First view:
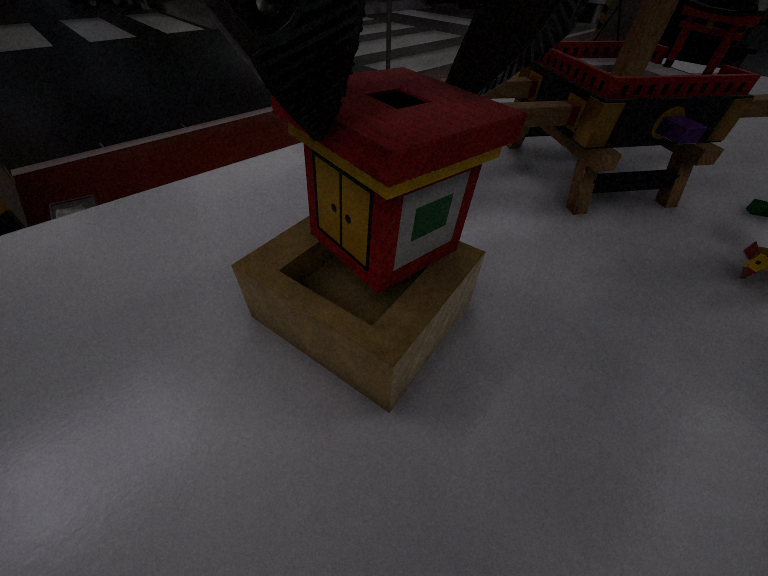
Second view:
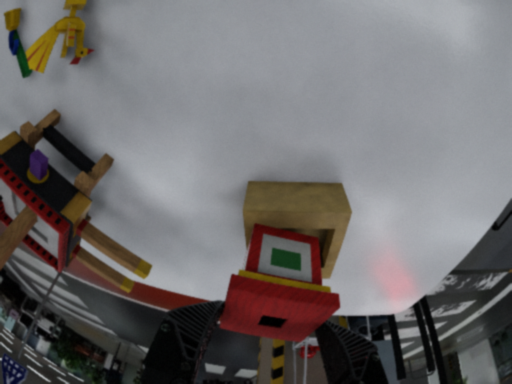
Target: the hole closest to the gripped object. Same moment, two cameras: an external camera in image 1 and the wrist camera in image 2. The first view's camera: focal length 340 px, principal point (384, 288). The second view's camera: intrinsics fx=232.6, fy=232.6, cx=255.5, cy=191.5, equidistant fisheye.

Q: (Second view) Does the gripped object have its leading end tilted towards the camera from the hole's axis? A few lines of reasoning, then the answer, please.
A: Leading end at (278, 251)
50 mm back along its center line: (274, 300)
If it were straight, that would be at (277, 302)
The difference has a component of 1.3 px towards the camera
At about 0.58 px/mm, that's 1.3 / 0.58 = 2.2 mm
Its rear end leans asin(2.2 / 50) = 3° that way, so its leading end points away from the camera
Final answer: no
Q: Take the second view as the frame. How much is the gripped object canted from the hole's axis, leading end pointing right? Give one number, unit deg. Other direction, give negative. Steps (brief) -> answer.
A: Leading end at (278, 251)
50 mm back along its center line: (274, 300)
If it were straight, that would be at (277, 302)
The difference has a component of 2.7 px left
At about 1.35 px/mm, that's 2.7 / 1.35 = 2.0 mm
Its rear end leans asin(2.0 / 50) = 2° that way, so its leading end points right
Final answer: 2
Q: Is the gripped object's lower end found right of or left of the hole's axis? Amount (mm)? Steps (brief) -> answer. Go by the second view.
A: Leading end at (278, 251), hole at (298, 250)
Gap along the axis ≈ 2.3 mm
Pushed straight in, it lands at (278, 249)
Its miss has a component of 20.1 px left
Scale that way ≈ 1.12 px/mm
Offset = 20.1 / 1.12 = 17.9 mm
Final answer: left, 17.9 mm
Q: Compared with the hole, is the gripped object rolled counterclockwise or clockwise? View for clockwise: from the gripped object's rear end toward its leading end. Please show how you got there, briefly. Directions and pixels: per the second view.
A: Across its leading end, its midline runs from (248, 244) to (307, 257)
Matched to the hole, that would run from (248, 249) to (309, 252)
So it's rolled about 14° clockwise
Final answer: clockwise
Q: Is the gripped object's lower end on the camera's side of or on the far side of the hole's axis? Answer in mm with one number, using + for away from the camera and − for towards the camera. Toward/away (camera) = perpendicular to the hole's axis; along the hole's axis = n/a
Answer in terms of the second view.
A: -2.4
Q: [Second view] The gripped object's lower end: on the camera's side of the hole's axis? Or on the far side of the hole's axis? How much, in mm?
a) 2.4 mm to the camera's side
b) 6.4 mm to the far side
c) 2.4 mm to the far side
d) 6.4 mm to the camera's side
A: a
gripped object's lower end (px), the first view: (383, 242)
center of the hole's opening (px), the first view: (360, 263)
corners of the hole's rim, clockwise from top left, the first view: (278, 270), (352, 217), (438, 256), (371, 326)
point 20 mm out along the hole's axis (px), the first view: (359, 229)
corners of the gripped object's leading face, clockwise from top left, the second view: (254, 222), (318, 237), (297, 273), (243, 262)
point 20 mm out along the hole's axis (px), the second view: (299, 268)
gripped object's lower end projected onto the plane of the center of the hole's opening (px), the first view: (383, 245)
